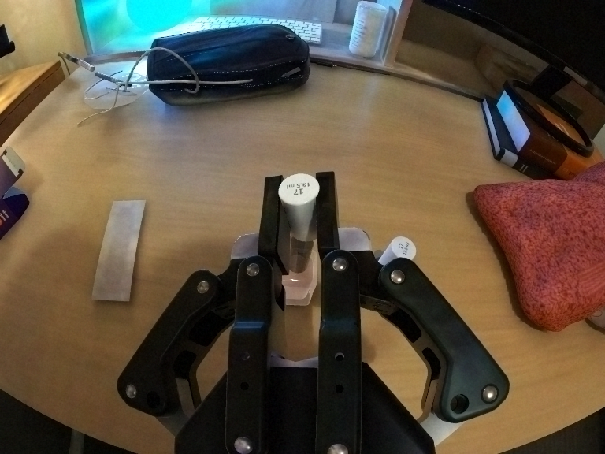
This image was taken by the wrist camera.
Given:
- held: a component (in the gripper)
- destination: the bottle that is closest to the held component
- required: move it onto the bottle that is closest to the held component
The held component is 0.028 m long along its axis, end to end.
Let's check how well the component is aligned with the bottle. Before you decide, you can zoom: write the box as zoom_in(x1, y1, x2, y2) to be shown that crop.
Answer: zoom_in(240, 160, 370, 290)
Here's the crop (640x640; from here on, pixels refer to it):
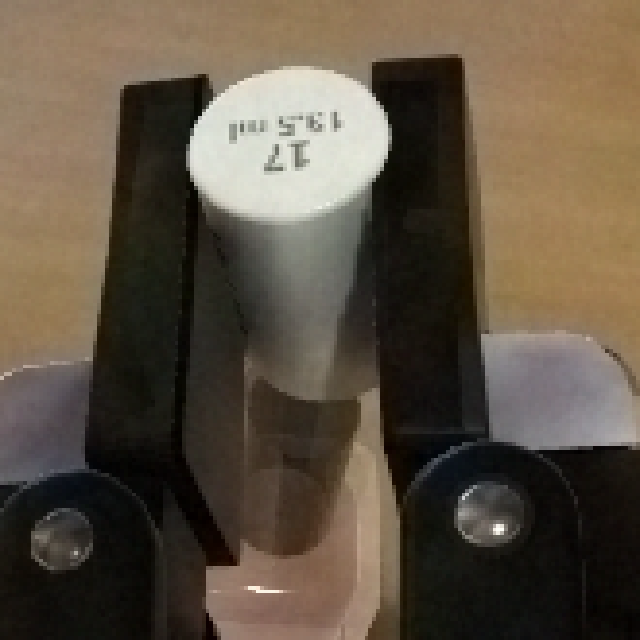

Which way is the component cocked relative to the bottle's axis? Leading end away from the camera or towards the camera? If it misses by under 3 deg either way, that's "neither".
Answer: away

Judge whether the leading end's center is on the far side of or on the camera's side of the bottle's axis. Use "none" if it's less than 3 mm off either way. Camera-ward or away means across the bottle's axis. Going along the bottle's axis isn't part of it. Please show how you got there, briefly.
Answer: Leading end at [330, 324], bottle at [303, 408]
Gap along the axis ≈ 26.7 mm
Pushed straight on, it lands at [300, 463]
Its miss has a component of 54.6 px towards the camera
Scale that way ≈ 7.6 px/mm
Offset = 54.6 / 7.6 = 7.2 mm
Answer: camera's side

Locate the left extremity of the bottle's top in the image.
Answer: [246, 395]

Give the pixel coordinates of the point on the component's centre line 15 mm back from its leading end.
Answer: [308, 230]

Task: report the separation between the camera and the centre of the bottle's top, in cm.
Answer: 16.6 cm

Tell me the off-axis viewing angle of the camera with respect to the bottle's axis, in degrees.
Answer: 33

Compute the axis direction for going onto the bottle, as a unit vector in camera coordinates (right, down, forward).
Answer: [-0.11, 0.57, 0.81]

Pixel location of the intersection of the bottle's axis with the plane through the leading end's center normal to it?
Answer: [334, 265]
